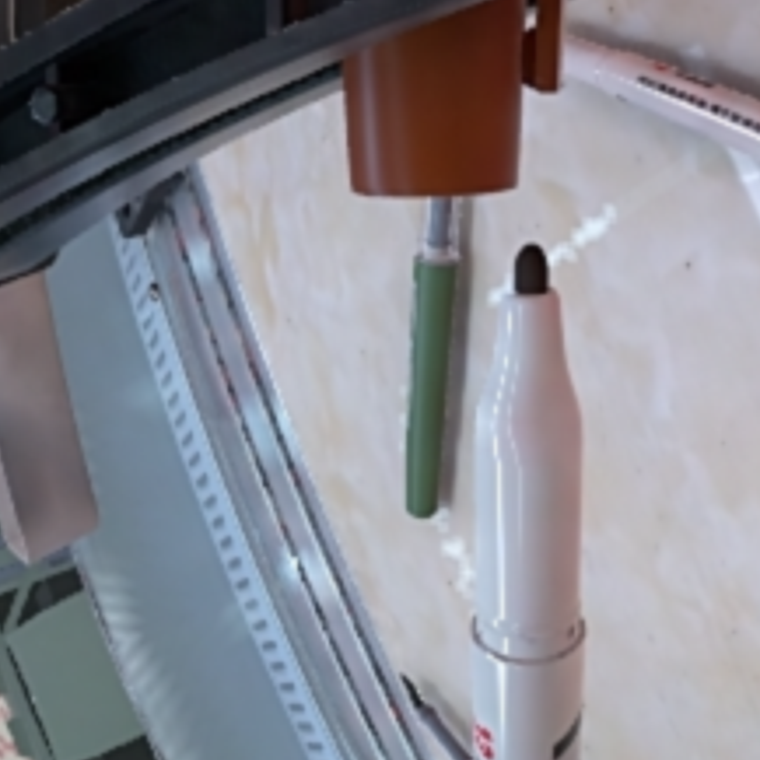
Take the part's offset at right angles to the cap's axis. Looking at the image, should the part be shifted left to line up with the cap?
Yes
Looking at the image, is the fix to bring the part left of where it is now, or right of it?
The fix is to bring it left.
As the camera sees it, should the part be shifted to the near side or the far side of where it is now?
the near side
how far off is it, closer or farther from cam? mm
farther, 3 mm
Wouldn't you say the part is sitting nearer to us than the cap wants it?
No
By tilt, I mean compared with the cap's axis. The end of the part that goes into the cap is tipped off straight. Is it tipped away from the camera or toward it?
toward
